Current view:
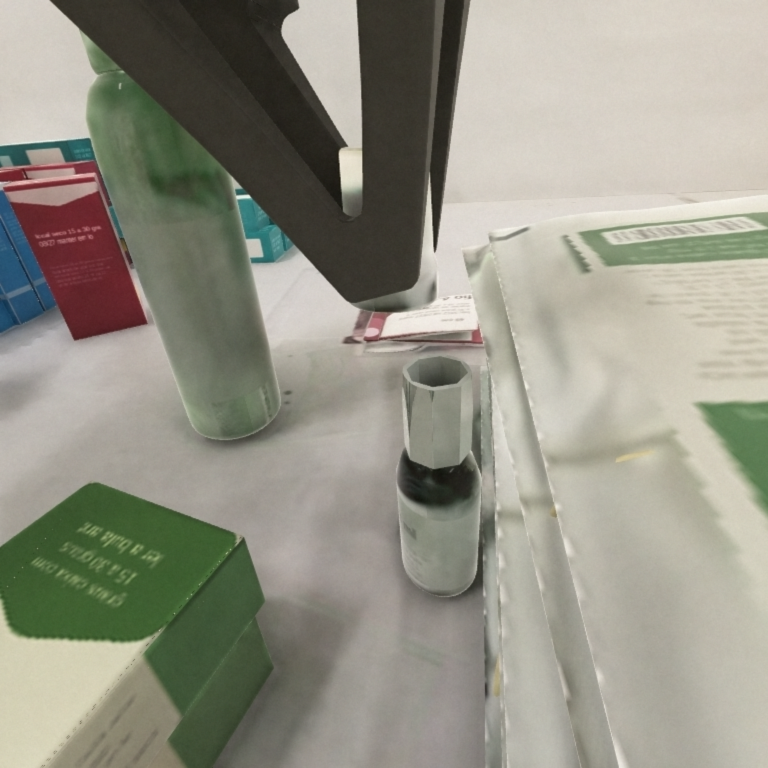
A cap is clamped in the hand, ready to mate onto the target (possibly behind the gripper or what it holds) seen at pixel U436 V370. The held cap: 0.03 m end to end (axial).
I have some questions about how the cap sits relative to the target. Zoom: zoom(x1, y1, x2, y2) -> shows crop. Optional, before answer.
zoom(260, 190, 530, 460)
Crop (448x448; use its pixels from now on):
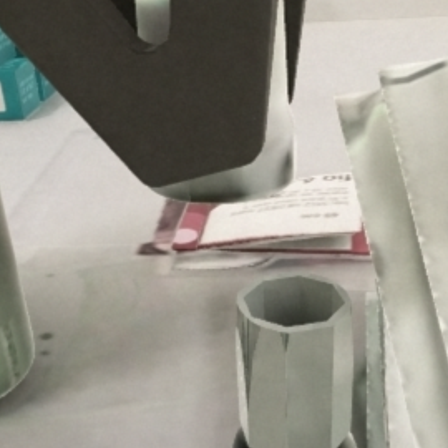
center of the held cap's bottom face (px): [218, 177]
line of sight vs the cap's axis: 71°
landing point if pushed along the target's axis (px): [226, 298]
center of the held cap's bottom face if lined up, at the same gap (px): [291, 176]

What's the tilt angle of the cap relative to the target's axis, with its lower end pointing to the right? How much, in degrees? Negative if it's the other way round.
0

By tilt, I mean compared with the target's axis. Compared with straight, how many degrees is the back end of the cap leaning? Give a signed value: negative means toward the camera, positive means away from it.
+2°

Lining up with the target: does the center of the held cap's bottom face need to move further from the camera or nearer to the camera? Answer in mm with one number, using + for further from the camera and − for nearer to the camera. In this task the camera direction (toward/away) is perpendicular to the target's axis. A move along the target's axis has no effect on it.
-1.0

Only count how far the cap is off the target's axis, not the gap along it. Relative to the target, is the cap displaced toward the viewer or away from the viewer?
Away from the viewer

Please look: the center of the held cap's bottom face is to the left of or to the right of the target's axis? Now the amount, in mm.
left, 9.6 mm

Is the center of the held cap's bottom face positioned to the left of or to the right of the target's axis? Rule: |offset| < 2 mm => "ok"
left
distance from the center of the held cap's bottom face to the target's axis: 9.6 mm
